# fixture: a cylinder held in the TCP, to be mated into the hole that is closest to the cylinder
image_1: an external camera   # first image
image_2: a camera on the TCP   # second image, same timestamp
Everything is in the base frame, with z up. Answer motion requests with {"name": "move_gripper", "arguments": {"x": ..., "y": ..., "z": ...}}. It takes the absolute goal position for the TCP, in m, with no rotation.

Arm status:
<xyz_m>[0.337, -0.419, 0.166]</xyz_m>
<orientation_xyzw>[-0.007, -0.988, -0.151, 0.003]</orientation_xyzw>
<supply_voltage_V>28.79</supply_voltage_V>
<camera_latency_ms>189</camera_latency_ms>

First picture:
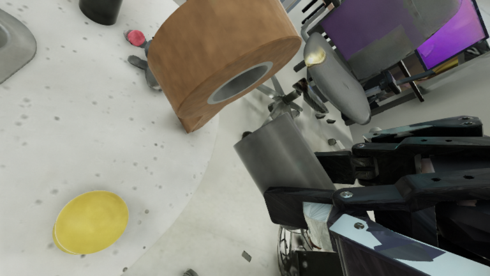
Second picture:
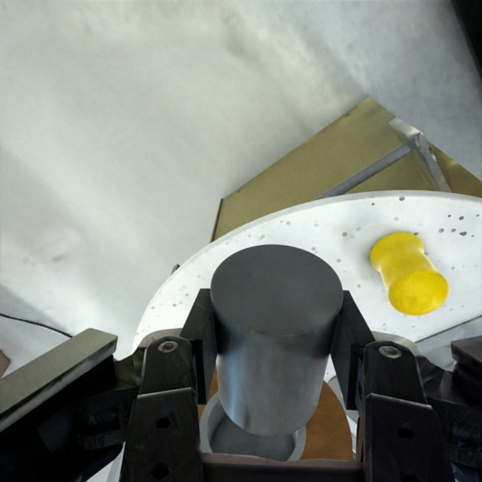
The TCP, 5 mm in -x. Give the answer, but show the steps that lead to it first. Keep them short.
Now at [0.337, -0.419, 0.166]
Move by [-0.005, 0.000, 0.000]
x: 0.337 - 0.005 = 0.332
y: -0.419 + 0.000 = -0.419
z: 0.166 + 0.000 = 0.166
Answer: {"name": "move_gripper", "arguments": {"x": 0.332, "y": -0.419, "z": 0.166}}
